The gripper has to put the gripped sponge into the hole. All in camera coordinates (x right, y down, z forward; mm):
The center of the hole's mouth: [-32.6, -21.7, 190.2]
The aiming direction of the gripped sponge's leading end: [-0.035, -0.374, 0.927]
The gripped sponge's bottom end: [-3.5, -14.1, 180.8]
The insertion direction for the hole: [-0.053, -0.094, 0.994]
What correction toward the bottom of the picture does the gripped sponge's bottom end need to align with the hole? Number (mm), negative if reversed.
-6.6
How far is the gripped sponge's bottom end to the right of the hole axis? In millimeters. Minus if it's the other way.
28.5
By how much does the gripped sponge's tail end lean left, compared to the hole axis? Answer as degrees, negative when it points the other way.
1
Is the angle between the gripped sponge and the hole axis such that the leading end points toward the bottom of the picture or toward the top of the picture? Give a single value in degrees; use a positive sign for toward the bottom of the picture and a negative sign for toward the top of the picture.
-17
